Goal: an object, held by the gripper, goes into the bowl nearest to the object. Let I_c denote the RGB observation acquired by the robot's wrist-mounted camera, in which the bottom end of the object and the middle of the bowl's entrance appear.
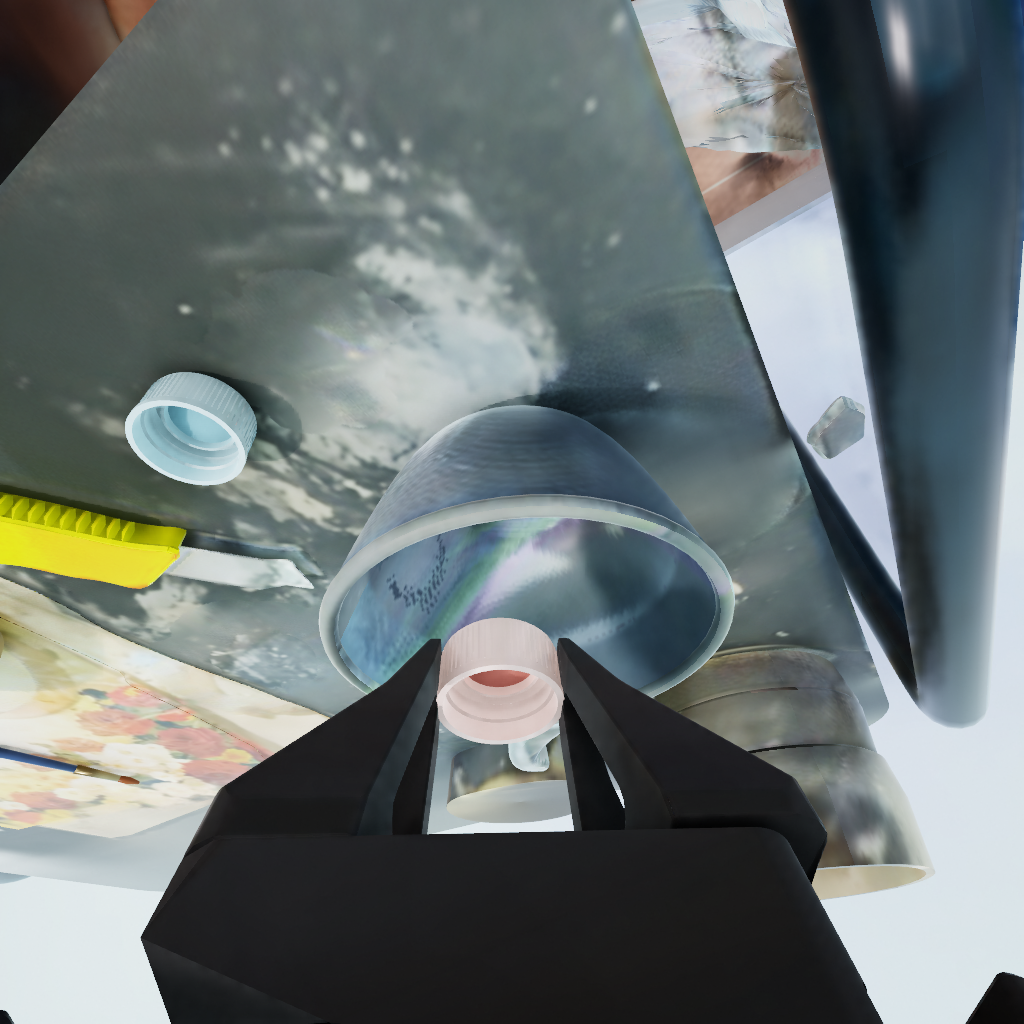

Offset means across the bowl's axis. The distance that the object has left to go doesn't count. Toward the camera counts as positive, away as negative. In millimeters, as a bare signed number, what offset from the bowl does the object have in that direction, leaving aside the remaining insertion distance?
2.0
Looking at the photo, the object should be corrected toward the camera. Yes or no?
No
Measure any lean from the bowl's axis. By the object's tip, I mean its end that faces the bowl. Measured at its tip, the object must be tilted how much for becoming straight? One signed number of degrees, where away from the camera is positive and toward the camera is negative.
-11°
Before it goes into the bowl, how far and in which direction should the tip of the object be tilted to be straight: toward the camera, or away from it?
11° toward the camera
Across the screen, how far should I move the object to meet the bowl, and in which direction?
8.1 mm to the right
